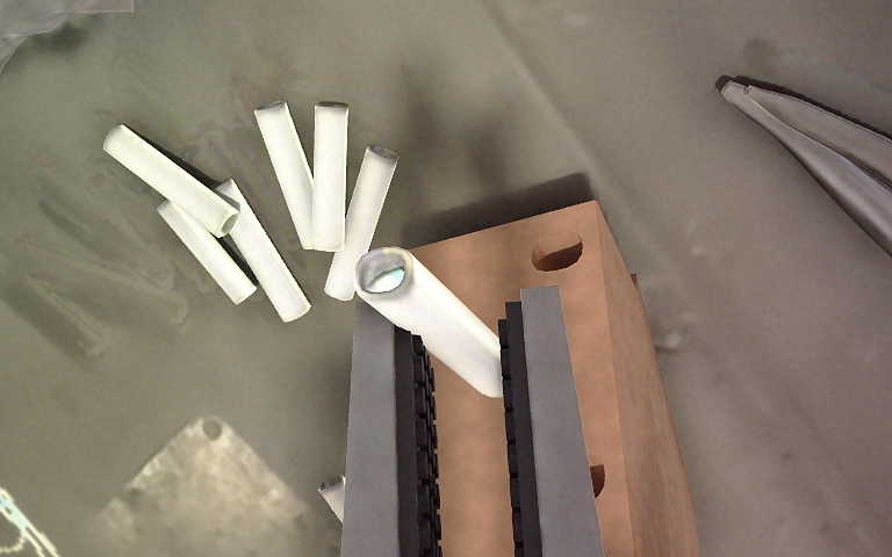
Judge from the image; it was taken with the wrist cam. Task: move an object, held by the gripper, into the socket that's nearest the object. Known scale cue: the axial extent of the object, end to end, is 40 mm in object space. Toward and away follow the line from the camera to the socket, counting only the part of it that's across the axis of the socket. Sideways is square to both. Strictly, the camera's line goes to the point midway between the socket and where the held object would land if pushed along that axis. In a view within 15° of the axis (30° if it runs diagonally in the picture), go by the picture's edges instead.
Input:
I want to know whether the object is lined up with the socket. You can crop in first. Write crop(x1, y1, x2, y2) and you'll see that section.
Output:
crop(310, 27, 840, 557)
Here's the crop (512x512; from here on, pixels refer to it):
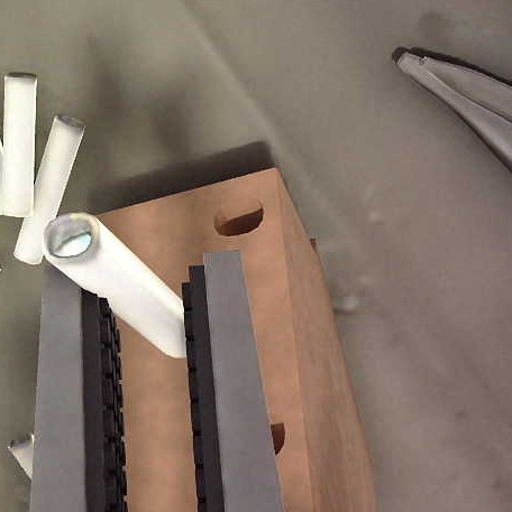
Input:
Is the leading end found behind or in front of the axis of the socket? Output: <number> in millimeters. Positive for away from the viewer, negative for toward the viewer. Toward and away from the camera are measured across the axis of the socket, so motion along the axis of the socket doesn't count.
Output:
-4.0
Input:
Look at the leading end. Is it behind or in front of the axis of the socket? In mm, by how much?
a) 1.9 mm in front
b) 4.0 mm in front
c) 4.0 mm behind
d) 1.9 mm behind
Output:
b
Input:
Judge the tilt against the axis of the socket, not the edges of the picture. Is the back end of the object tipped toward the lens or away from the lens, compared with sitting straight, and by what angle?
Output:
Toward the lens, 13°
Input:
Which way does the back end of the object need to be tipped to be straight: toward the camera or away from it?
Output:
The back end needs to be tipped away from the camera.
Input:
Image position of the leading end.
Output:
[185, 338]
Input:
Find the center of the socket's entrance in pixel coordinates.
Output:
[255, 436]
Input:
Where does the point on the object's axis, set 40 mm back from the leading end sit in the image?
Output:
[70, 237]
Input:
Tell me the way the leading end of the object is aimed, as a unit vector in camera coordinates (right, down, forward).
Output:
[0.37, 0.37, 0.85]
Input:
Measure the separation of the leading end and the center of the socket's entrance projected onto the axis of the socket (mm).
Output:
39.5 mm
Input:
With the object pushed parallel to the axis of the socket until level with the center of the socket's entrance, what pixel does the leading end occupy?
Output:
[263, 454]
